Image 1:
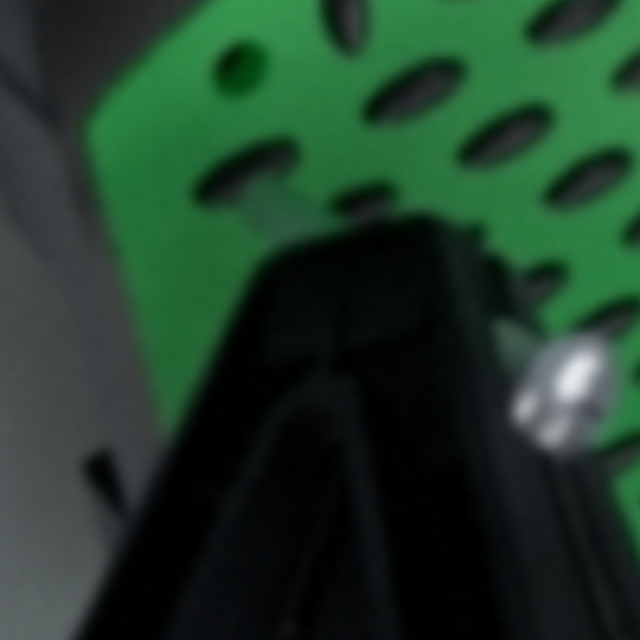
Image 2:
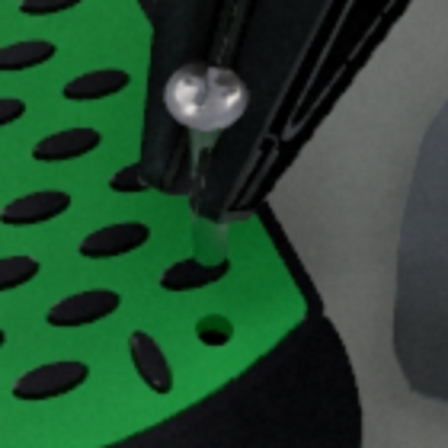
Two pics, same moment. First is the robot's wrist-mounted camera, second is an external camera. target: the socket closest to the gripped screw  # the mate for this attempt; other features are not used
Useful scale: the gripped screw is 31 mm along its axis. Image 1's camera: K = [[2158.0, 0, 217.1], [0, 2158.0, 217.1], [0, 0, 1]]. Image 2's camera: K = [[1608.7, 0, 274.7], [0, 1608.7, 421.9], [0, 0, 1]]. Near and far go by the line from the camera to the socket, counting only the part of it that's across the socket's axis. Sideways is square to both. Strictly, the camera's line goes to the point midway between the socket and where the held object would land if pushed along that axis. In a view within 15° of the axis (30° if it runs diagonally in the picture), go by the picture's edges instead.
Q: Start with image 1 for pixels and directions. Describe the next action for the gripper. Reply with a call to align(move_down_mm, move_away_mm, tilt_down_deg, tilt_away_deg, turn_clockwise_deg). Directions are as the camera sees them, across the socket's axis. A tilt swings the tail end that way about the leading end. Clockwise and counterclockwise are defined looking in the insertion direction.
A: align(-5.4, -5.2, 7, 1, 0)
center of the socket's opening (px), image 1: (240, 70)
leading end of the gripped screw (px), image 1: (262, 202)
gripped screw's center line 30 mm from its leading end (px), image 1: (570, 402)
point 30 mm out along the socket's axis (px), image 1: (504, 303)
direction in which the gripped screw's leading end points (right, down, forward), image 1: [-0.55, -0.37, 0.74]
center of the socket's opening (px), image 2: (214, 329)
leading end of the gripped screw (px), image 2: (210, 251)
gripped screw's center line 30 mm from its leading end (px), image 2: (206, 91)
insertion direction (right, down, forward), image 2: [-0.09, 0.51, 0.86]
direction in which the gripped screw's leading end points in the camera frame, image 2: [-0.03, 0.41, 0.91]
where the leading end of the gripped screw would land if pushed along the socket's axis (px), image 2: (208, 275)
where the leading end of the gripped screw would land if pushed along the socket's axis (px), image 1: (228, 170)
